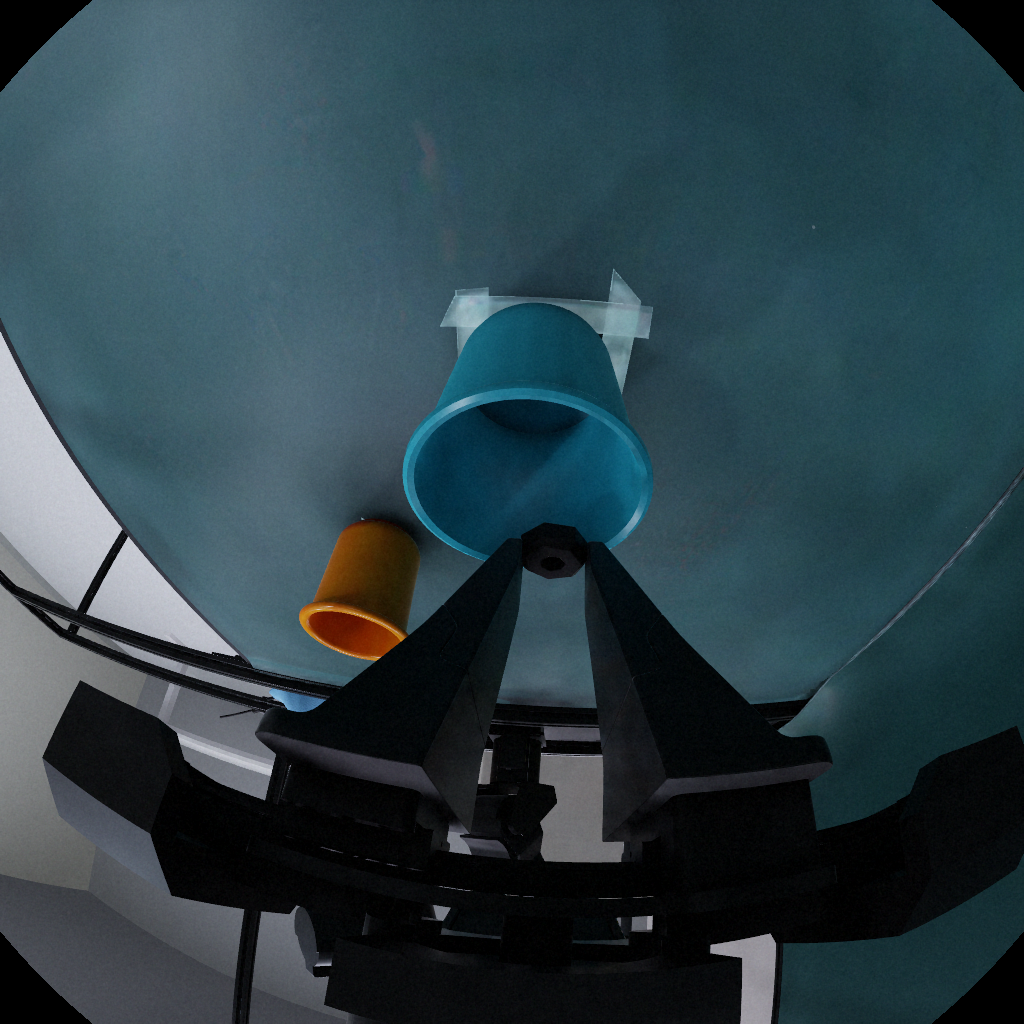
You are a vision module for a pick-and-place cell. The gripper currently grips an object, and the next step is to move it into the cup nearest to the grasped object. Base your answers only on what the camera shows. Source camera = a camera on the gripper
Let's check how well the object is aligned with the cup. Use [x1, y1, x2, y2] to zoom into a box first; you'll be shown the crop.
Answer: [240, 150, 800, 710]
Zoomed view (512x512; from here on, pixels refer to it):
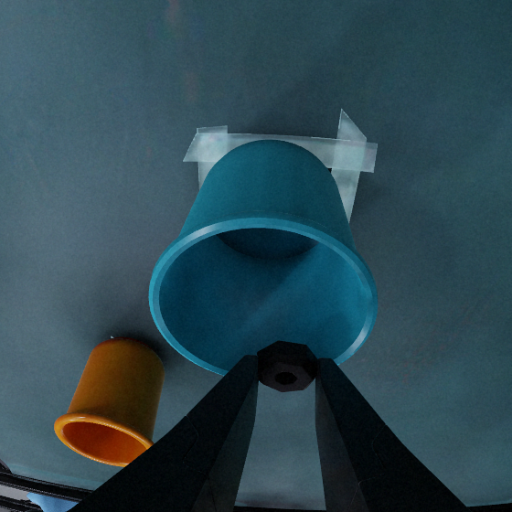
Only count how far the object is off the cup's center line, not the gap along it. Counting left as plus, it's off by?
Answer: -8 mm
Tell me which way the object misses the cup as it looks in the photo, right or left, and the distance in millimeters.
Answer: Right, 8 millimeters
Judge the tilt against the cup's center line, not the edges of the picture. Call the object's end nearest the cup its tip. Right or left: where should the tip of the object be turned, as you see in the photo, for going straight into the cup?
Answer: left
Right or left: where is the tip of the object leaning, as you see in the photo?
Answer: right
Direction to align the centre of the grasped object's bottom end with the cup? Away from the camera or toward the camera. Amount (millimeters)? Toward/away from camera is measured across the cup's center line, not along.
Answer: Toward, 9 mm
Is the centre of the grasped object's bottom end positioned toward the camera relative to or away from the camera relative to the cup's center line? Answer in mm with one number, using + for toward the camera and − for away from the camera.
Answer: -9
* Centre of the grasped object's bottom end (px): (287, 359)
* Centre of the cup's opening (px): (261, 317)
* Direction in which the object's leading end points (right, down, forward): [0.12, -0.75, 0.66]
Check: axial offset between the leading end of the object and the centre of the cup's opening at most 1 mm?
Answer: No
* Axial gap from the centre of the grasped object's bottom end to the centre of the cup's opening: 8 mm
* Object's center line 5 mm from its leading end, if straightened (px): (287, 373)
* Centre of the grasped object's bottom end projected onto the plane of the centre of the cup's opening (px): (287, 338)
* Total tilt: 2°
